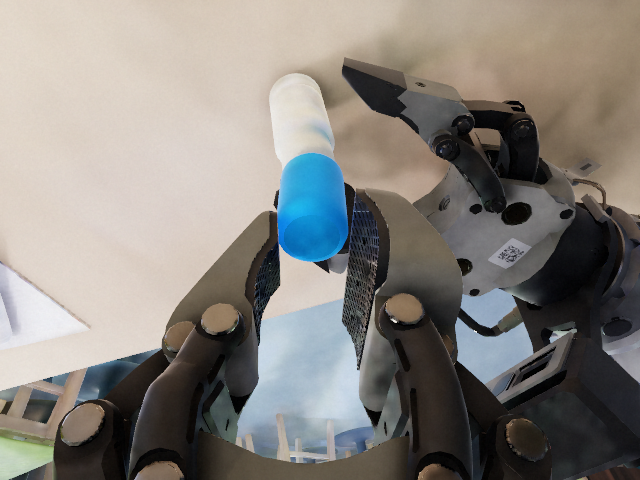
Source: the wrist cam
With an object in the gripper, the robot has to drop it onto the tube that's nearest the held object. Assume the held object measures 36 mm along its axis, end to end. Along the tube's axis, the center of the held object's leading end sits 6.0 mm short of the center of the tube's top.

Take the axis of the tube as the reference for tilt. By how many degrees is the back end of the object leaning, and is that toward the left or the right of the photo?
6°, toward the left.

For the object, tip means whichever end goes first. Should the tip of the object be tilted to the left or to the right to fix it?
The tip should be tilted to the left.
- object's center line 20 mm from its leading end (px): (311, 209)
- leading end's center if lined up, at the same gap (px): (312, 180)
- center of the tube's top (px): (310, 171)
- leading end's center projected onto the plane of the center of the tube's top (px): (310, 171)
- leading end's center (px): (312, 180)

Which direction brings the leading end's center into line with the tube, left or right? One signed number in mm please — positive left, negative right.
0.0
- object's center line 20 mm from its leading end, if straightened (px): (319, 216)

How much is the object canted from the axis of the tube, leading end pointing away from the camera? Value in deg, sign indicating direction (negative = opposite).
+10

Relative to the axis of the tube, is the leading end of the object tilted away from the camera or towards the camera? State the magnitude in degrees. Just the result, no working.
10 deg away
